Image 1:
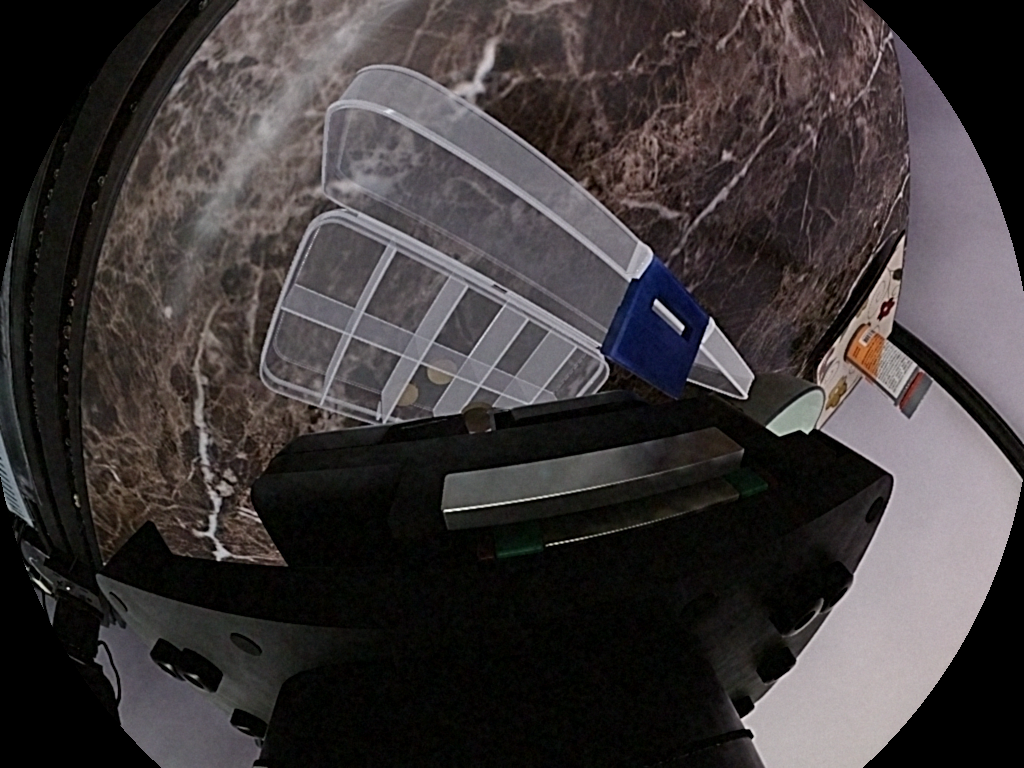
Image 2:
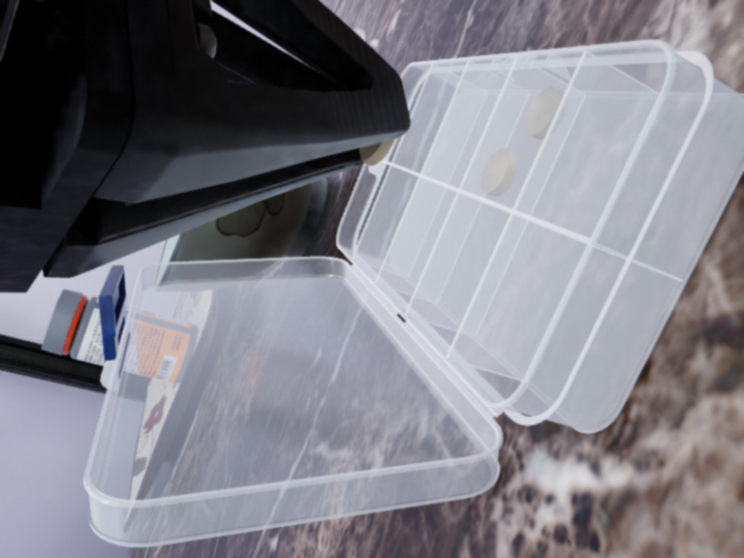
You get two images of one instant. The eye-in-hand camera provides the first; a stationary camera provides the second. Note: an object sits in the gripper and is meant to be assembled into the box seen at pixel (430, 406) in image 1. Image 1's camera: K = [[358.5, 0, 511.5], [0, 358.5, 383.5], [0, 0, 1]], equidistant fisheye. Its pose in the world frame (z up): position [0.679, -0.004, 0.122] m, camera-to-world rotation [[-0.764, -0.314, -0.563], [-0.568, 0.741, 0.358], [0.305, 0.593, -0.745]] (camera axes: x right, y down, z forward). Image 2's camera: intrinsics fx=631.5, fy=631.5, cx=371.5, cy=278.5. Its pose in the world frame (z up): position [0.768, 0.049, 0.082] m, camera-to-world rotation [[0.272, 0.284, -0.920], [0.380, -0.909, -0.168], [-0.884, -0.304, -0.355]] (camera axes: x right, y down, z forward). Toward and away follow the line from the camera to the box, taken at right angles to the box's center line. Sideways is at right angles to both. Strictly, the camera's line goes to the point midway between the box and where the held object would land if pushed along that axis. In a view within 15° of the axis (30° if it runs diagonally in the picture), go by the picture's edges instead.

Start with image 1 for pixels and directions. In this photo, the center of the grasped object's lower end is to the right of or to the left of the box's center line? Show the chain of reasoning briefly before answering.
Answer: Leading end at (477, 411), box at (430, 406)
Gap along the axis ≈ 12.2 mm
Pushed straight in, it lands at (469, 390)
Its miss has a component of 42.4 px to the right
Scale that way ≈ 2.7 px/mm
Offset = 42.4 / 2.7 = 15.7 mm
=> right
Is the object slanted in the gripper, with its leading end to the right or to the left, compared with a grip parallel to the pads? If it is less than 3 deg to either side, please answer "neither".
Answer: neither
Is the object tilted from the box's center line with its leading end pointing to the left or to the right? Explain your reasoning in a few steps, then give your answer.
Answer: Leading end at (477, 411)
10 mm back along its center line: (479, 432)
If it were straight, that would be at (484, 431)
The difference has a component of 5.3 px to the left
At about 3.09 px/mm, that's 5.3 / 3.09 = 1.7 mm
Its rear end leans asin(1.7 / 10) = 10° that way, so its leading end points to the right
=> right
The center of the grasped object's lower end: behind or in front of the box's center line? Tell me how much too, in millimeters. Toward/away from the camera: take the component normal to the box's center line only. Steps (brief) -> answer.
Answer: Image 1: leading end at (477, 411), box at (430, 406)
Image 2: leading end at (386, 146), box at (464, 120)
Let g be the gap along the axis, d the offset away from image 1's camera, and s the offset to the right in image 1
s ≈ 15.7 mm
In image 1 it looks 5.2 mm out along the axis: 0.65 g + 0.75 d - 0.07 s = 5.2
In image 2 it looks 14.6 mm out along the axis: 0.92 g + 0.3 d + 0.26 s = 14.6
Solving: g = 12.1 mm, d = -2.1 mm
=> 2.1 mm in front
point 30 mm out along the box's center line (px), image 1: (444, 467)
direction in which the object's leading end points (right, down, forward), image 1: [-0.14, -0.63, 0.77]
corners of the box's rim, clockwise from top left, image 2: (468, 60), (515, 56), (458, 188), (421, 174)
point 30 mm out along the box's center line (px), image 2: (349, 66)
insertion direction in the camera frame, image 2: [0.88, 0.30, 0.35]
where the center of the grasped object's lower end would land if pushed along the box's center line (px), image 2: (428, 164)
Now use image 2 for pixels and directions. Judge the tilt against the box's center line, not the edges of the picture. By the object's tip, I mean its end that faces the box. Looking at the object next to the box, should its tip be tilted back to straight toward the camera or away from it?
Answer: Its tip should be tilted back toward the camera.
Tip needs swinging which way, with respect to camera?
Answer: Toward the camera.
